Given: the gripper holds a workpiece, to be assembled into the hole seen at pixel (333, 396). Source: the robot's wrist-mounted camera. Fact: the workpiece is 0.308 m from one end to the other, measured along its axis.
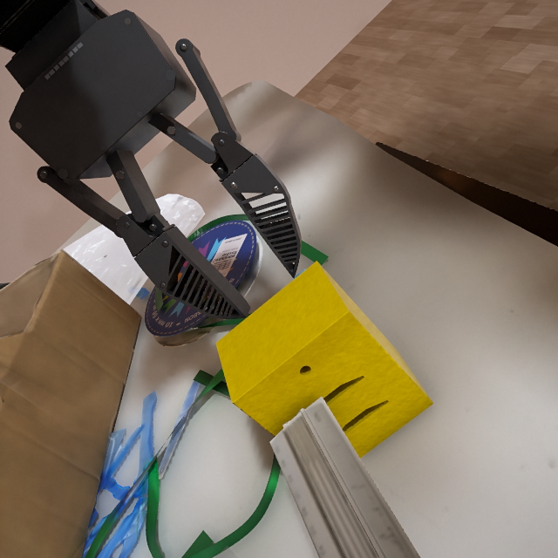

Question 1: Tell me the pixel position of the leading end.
(294, 418)
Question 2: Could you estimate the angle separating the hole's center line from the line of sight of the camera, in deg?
45°
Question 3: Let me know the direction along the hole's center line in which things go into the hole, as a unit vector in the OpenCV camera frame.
[-0.24, -0.48, 0.84]
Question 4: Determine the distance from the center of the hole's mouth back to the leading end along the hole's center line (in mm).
6 mm
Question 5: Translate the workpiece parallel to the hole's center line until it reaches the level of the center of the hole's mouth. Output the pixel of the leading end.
(291, 410)
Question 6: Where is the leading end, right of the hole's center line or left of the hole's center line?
left
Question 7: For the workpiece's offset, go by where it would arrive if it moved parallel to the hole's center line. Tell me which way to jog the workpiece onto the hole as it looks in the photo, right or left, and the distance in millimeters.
Right, 20 millimeters
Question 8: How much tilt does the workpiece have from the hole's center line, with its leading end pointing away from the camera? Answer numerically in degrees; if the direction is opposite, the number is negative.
5
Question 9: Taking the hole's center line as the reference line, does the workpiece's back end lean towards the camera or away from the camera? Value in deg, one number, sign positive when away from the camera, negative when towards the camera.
-5
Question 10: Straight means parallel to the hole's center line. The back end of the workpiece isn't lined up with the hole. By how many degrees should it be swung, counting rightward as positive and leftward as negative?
-4°
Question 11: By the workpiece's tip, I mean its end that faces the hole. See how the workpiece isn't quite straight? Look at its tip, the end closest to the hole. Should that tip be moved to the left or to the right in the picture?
Right
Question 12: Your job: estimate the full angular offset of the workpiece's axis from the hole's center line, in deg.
6°
